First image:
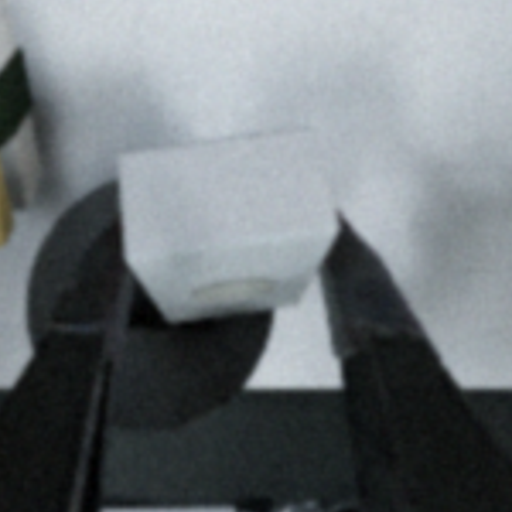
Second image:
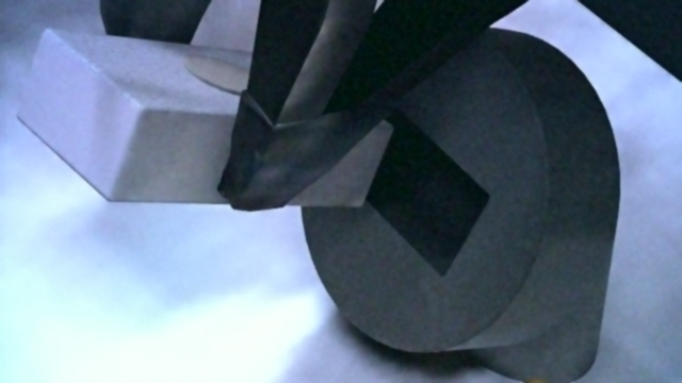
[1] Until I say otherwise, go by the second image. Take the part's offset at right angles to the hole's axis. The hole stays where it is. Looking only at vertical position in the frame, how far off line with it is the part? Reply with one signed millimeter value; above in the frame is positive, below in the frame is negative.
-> +11.3 mm
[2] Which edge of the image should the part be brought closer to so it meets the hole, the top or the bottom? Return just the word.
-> bottom
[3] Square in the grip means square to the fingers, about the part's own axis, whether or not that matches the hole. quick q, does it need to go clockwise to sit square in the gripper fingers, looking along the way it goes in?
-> yes
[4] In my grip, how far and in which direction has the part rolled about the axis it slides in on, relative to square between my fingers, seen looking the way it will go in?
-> 7° counterclockwise
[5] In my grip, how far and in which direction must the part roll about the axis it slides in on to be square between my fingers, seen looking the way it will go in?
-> 7° clockwise
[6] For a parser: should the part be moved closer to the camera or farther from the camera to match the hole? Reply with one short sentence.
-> It should be moved closer to the camera.
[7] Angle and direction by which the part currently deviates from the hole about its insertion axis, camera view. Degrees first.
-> 7° counterclockwise
